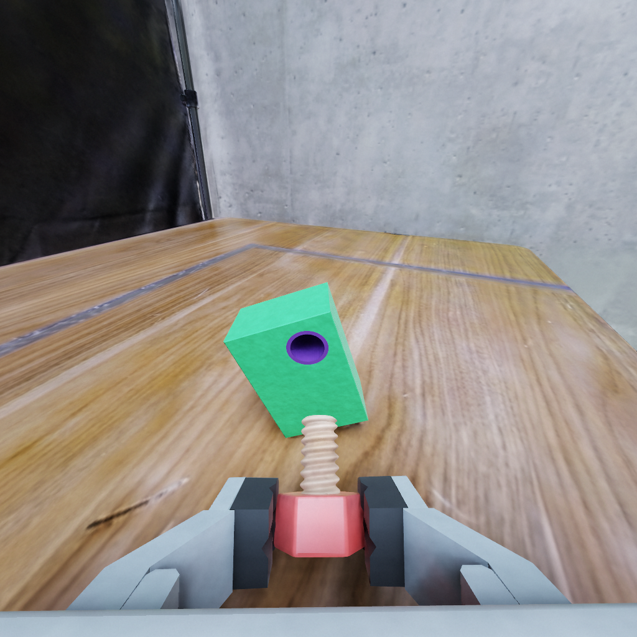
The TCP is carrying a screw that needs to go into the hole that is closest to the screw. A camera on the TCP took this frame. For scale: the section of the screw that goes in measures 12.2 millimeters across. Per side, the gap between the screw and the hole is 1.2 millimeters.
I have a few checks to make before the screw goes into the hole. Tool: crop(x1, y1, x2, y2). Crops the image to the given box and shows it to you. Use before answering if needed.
crop(180, 280, 470, 570)
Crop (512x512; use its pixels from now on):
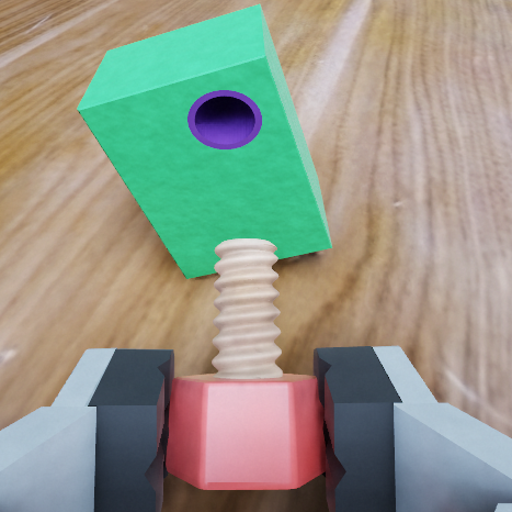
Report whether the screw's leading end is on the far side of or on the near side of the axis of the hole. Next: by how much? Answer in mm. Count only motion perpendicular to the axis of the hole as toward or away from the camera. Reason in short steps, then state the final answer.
Leading end at (246, 243), hole at (224, 121)
Gap along the axis ≈ 28.6 mm
Pushed straight in, it lands at (244, 146)
Its miss has a component of 24.8 px to the far side
Scale that way ≈ 3.18 px/mm
Offset = 24.8 / 3.18 = 7.8 mm
Answer: far side, 7.8 mm
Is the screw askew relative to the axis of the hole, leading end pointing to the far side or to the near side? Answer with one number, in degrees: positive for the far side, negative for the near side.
-27
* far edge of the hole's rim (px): (224, 144)
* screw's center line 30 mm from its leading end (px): (247, 441)
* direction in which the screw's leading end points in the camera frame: [0.00, -0.85, 0.53]
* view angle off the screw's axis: 80°
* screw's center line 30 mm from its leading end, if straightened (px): (248, 429)
